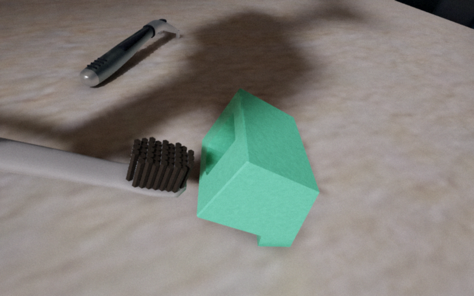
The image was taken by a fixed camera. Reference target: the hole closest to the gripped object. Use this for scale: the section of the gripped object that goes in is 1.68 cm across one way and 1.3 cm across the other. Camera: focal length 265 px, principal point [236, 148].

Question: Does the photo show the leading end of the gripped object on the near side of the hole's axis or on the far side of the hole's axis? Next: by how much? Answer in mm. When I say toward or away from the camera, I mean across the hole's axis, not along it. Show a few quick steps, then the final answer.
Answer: Leading end at [191, 173], hole at [219, 144]
Gap along the axis ≈ 6.6 mm
Pushed straight in, it lands at [207, 179]
Its miss has a component of 2.3 px to the near side
Scale that way ≈ 0.92 px/mm
Offset = 2.3 / 0.92 = 2.5 mm
So: near side, 2.5 mm
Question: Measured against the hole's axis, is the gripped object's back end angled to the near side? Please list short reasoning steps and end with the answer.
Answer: If it were straight, the gripped object would be seen about 74° from end-on
It's seen about 77° from end-on
Its back end leans 77 - 74 = 3° to the far side, so its leading end points to the near side
So: no
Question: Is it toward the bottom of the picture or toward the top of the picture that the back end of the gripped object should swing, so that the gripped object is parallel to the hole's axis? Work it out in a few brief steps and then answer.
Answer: Leading end at [191, 173]
30 mm back along its center line: [98, 158]
If it were straight, that would be at [103, 141]
The difference has a component of 17.8 px toward the bottom of the picture
At about 3.24 px/mm, that's 17.8 / 3.24 = 5.5 mm
Its back end leans asin(5.5 / 30) = 11° that way, so its leading end points toward the top of the picture
So: up
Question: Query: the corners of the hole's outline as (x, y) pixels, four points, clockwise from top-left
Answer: [233, 111], [235, 141], [205, 177], [206, 146]
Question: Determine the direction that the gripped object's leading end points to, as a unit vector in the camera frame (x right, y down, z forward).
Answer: [0.91, 0.20, 0.37]
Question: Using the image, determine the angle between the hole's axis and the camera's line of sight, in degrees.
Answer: 70°
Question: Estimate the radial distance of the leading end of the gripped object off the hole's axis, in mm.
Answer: 14.1 mm
